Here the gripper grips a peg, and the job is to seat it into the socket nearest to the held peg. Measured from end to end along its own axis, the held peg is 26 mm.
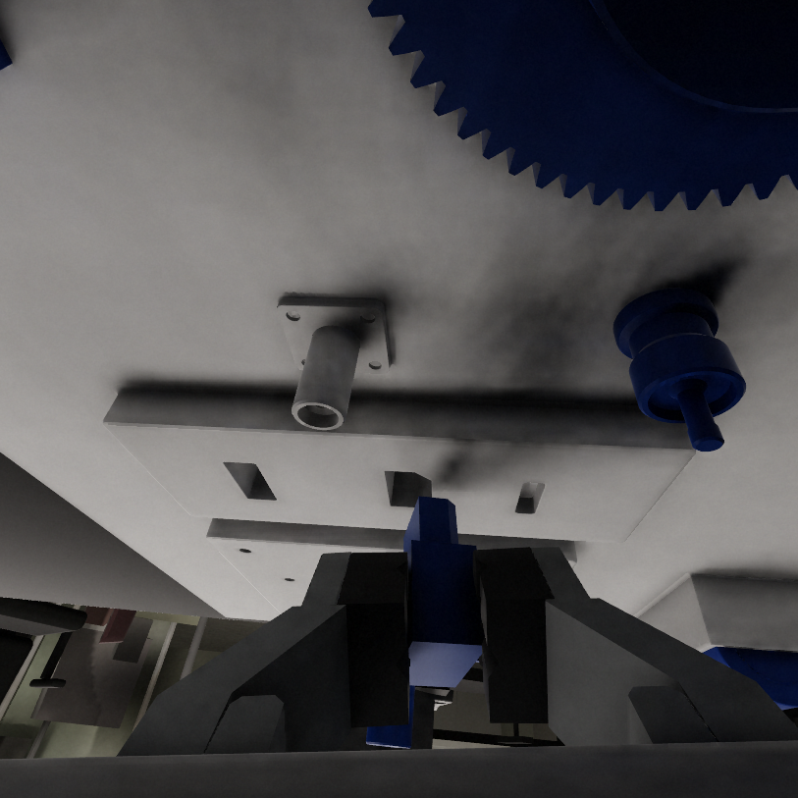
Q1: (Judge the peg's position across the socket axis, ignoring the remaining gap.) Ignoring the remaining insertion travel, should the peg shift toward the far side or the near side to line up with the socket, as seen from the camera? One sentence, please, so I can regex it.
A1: It should shift toward the far side.
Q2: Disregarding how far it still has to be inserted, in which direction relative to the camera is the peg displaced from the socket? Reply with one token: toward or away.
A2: toward
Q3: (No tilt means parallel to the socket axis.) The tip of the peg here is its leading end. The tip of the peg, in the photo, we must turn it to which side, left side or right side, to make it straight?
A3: right
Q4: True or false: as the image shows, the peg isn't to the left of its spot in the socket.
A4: True
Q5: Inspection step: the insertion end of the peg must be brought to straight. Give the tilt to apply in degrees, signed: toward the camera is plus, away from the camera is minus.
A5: 9°
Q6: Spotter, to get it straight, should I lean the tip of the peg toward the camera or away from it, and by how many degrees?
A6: Toward the camera, 9°
